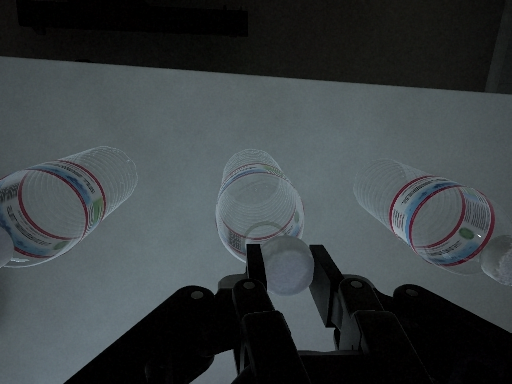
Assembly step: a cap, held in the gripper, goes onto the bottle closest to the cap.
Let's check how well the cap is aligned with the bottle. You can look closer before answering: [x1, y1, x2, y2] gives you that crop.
[230, 190, 340, 300]
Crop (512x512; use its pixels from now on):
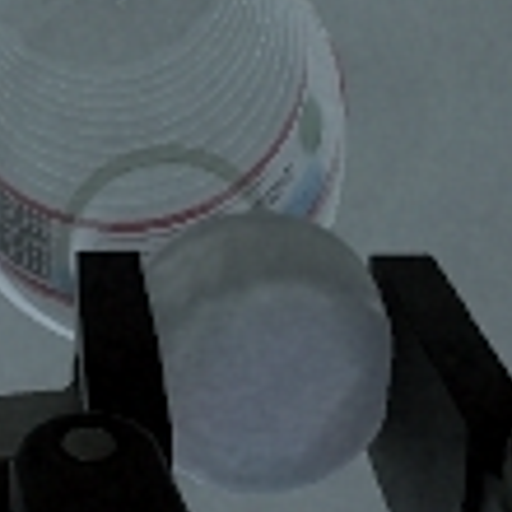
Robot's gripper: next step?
Shift the cap 7.4 mm left. Then slide it straight on.
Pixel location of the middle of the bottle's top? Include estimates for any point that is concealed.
(174, 289)
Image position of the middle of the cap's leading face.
(251, 327)
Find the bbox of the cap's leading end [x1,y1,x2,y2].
[122, 208, 380, 440]
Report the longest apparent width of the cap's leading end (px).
261
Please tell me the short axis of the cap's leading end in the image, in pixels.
229
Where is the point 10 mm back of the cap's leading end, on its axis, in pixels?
(264, 376)
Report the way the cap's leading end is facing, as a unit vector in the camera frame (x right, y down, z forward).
[-0.05, -0.30, 0.95]
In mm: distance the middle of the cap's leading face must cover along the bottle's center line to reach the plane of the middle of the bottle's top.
14.6 mm
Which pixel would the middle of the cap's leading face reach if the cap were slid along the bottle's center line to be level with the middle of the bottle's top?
(233, 269)
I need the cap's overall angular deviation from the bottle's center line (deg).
2
